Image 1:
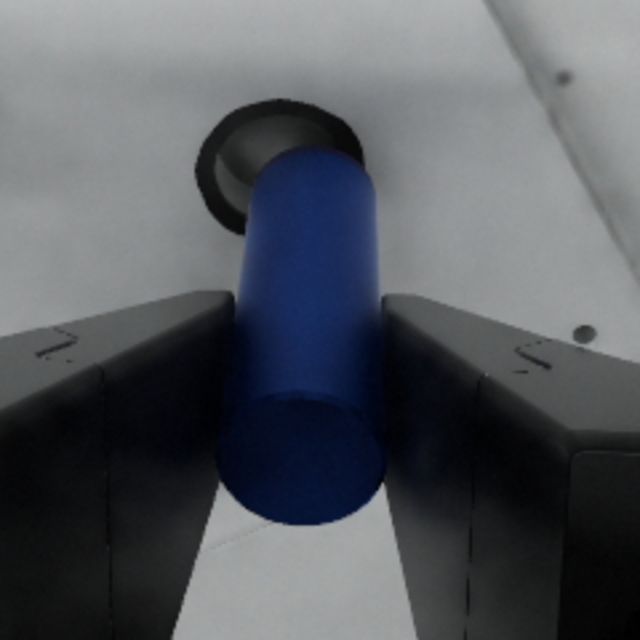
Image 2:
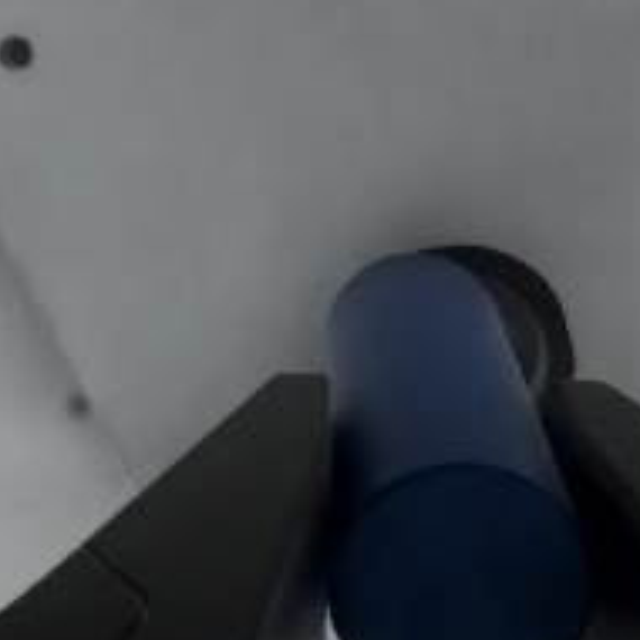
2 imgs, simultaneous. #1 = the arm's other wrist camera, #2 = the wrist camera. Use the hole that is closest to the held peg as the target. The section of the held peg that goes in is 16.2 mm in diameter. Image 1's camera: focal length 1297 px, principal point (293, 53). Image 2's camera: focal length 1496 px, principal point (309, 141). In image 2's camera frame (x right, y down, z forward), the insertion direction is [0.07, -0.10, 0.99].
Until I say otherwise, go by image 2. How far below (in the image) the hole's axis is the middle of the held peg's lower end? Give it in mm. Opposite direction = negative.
-2.9

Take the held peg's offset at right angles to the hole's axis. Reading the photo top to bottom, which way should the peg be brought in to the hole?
Toward the bottom

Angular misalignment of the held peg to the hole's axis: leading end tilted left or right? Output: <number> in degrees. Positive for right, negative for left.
-3.3

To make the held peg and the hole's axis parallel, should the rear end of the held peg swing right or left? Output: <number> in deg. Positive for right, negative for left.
-3.3

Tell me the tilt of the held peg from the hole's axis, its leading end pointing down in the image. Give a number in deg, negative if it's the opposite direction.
-4.5
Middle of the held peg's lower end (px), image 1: (313, 198)
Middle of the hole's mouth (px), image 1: (280, 172)
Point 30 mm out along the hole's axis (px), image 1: (284, 323)
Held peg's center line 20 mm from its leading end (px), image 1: (309, 286)
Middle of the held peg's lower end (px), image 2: (412, 335)
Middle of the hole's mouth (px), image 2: (456, 361)
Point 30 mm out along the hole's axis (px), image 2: (468, 459)
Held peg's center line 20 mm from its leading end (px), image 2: (427, 412)
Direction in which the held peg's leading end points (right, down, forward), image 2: [0.01, -0.18, 0.98]
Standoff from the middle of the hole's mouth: 2.1 mm
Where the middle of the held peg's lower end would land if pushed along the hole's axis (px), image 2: (412, 330)
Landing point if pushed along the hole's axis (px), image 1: (312, 189)

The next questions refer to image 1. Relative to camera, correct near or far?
Near

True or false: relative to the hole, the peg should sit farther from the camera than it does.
False

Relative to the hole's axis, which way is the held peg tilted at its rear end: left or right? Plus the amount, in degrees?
3.2° left
